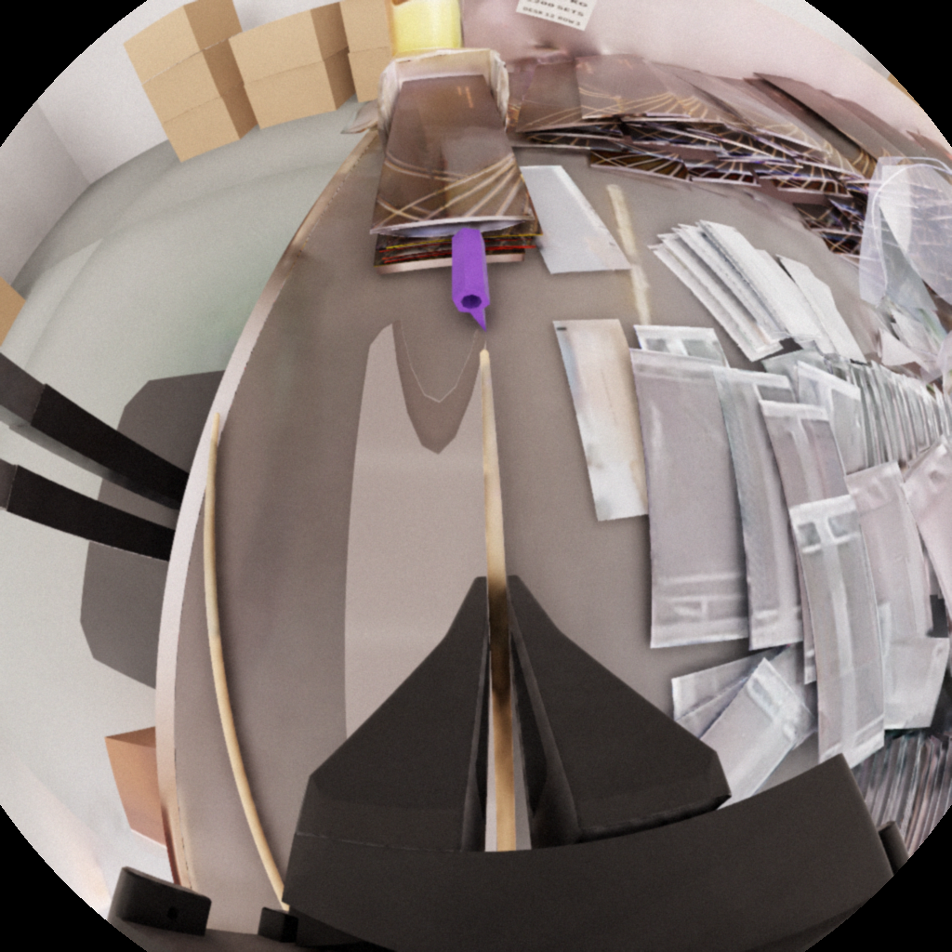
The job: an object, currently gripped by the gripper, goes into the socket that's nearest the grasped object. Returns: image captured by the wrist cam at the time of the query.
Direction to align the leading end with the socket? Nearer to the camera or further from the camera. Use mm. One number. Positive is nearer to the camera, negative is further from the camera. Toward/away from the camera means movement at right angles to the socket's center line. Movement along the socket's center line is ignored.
-2
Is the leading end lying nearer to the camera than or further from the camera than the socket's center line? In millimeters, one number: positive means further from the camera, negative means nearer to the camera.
-2
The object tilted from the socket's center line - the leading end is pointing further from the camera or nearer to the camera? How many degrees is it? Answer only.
further, 5°
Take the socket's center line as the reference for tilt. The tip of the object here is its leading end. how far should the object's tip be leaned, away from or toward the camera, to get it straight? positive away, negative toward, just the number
-5°
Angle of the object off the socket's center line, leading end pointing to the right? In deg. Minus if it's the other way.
0
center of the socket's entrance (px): (471, 301)
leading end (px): (484, 351)
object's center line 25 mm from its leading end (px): (487, 406)
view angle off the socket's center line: 46°
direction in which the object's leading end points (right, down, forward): [-0.03, -0.91, 0.41]
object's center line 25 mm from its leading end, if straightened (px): (487, 409)
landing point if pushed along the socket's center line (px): (480, 298)
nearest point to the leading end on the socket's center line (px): (473, 354)
